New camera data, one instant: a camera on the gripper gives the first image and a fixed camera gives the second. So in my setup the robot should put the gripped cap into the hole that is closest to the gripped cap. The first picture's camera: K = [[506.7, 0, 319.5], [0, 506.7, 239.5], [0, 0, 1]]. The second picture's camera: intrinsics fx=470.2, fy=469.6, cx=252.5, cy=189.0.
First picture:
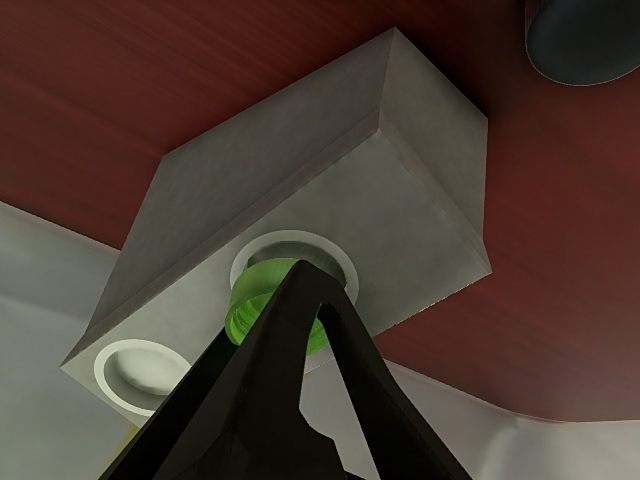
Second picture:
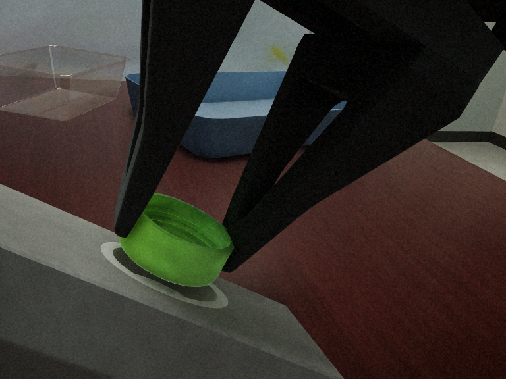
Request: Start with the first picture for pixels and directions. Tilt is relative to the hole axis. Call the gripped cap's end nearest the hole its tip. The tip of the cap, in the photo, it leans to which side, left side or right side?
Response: left
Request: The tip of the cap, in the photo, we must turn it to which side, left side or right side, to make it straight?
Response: right
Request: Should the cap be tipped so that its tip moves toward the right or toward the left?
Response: Its tip should move toward the right.
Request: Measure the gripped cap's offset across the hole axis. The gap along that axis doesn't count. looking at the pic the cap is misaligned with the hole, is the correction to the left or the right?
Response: to the right
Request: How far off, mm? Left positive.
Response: 2.2 mm
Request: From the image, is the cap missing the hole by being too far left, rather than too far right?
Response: Yes
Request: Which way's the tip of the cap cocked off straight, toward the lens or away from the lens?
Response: Toward
